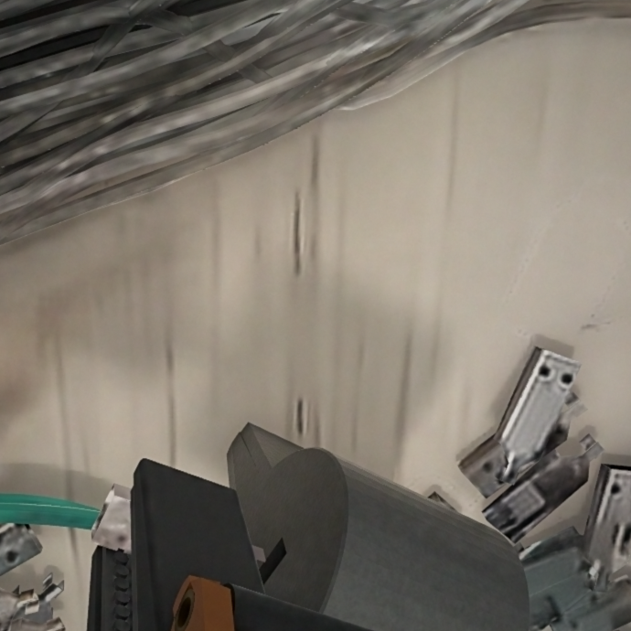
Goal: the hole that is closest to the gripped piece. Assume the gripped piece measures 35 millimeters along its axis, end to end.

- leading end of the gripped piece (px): [259, 562]
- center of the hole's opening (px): [267, 568]
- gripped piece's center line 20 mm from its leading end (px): [171, 534]
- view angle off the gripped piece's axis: 69°
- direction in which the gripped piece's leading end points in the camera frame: [0.91, 0.34, 0.25]
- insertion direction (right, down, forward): [0.86, 0.42, 0.30]
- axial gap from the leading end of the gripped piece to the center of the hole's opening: 2.3 mm
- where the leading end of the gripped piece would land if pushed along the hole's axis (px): [269, 566]
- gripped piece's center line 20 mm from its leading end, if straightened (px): [176, 527]

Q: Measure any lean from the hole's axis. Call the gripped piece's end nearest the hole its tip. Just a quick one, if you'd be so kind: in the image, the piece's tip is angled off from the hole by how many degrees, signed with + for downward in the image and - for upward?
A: -5°

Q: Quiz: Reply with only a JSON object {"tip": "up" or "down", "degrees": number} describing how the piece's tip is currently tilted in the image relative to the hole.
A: {"tip": "up", "degrees": 5}

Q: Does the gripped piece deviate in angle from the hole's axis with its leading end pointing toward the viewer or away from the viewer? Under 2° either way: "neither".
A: toward
